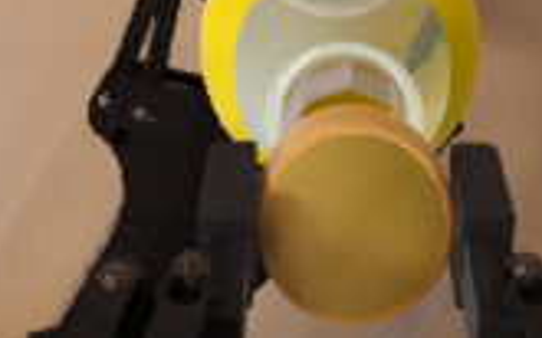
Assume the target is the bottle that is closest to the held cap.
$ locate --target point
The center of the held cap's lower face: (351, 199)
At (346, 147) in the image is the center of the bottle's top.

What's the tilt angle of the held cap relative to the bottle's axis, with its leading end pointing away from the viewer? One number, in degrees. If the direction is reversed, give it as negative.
12
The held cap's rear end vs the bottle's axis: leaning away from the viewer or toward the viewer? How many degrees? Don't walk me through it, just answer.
Toward, 12 deg
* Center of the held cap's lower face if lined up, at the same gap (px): (350, 215)
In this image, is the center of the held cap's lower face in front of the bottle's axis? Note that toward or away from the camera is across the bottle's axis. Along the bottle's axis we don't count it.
Yes
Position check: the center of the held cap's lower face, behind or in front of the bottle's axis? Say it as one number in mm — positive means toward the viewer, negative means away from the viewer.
2.7
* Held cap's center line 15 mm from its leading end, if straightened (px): (354, 243)
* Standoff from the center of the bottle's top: 27.9 mm
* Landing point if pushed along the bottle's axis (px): (347, 133)
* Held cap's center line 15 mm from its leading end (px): (355, 222)
